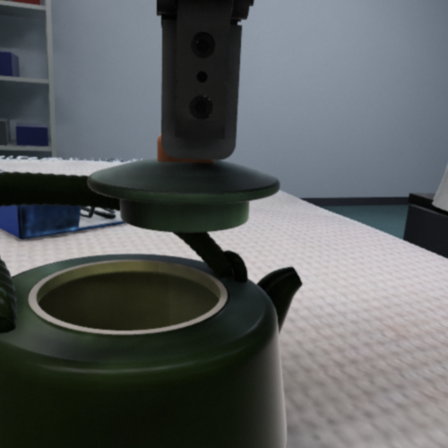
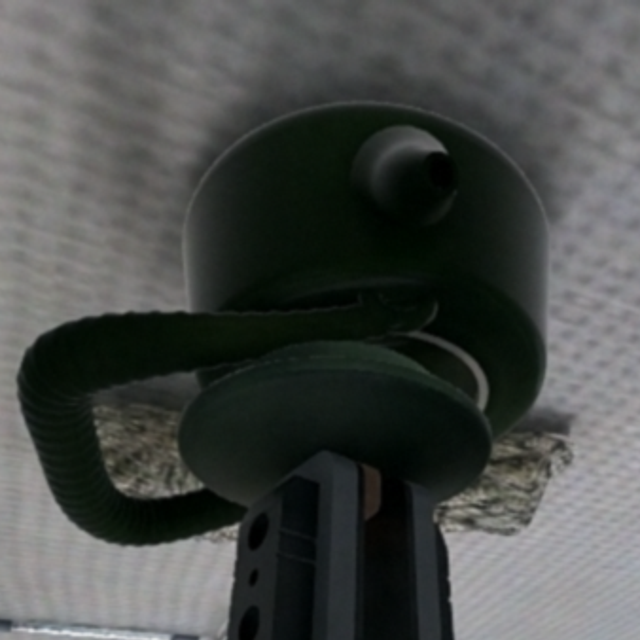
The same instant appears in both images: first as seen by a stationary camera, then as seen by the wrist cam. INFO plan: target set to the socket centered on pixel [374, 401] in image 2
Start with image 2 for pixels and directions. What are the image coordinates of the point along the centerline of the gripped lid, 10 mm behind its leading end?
(339, 445)
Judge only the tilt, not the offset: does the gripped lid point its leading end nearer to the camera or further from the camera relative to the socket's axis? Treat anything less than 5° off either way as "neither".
neither
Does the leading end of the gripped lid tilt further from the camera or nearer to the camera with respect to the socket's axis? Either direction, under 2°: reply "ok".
ok
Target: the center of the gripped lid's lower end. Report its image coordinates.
(340, 403)
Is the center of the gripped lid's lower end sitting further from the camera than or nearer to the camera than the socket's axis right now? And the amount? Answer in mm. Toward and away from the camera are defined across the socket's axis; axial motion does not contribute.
25.2 mm nearer
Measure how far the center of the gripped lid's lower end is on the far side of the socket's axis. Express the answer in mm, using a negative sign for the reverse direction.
-25.2
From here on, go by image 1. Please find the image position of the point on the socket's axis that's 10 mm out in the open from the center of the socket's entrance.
(132, 257)
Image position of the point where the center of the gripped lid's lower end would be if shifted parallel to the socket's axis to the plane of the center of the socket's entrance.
(183, 266)
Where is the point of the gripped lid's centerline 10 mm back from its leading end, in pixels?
(185, 186)
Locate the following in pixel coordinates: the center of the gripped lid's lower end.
(185, 216)
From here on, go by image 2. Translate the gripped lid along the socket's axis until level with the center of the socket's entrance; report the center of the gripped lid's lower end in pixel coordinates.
(340, 336)
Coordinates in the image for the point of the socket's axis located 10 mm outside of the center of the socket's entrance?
(375, 435)
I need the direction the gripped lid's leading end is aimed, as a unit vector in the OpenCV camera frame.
[-0.05, -0.87, 0.48]
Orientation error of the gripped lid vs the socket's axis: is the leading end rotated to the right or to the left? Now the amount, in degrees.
1° right
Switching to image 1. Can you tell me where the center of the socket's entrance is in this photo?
(132, 289)
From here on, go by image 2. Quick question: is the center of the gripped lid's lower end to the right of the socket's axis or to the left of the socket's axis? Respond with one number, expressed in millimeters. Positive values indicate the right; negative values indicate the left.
-7.7
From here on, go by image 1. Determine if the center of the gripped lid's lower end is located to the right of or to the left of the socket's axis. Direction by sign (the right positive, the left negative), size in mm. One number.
+15.9
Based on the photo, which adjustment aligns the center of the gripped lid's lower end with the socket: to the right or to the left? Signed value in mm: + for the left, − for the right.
+15.9
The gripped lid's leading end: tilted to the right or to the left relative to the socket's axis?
Right
